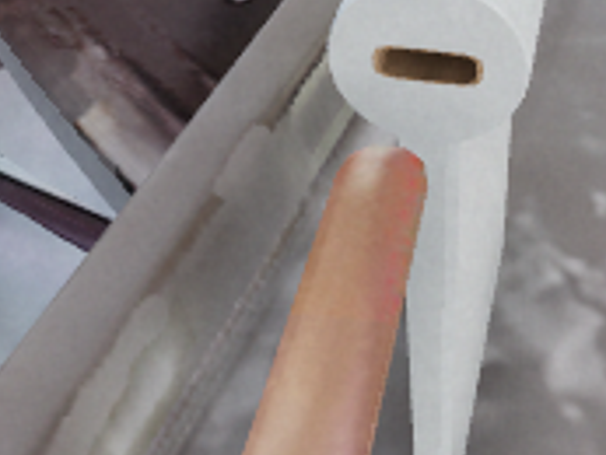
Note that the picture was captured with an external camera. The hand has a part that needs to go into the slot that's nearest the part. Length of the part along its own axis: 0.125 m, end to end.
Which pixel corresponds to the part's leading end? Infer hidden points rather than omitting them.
(389, 156)
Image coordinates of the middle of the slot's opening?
(427, 66)
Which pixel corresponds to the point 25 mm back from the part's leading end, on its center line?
(316, 420)
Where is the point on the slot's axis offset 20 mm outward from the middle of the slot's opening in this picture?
(376, 236)
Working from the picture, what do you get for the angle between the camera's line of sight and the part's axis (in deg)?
43°
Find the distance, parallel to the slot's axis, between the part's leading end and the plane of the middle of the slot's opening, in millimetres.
8.1 mm
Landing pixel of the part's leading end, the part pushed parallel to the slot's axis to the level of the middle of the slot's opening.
(408, 93)
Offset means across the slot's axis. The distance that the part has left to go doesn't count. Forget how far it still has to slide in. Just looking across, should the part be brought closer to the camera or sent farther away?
closer
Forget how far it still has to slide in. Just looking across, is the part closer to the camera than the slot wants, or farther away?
farther away
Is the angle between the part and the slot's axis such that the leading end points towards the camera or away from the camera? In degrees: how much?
Towards, 1°
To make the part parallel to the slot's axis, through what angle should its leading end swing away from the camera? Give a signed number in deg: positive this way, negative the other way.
1
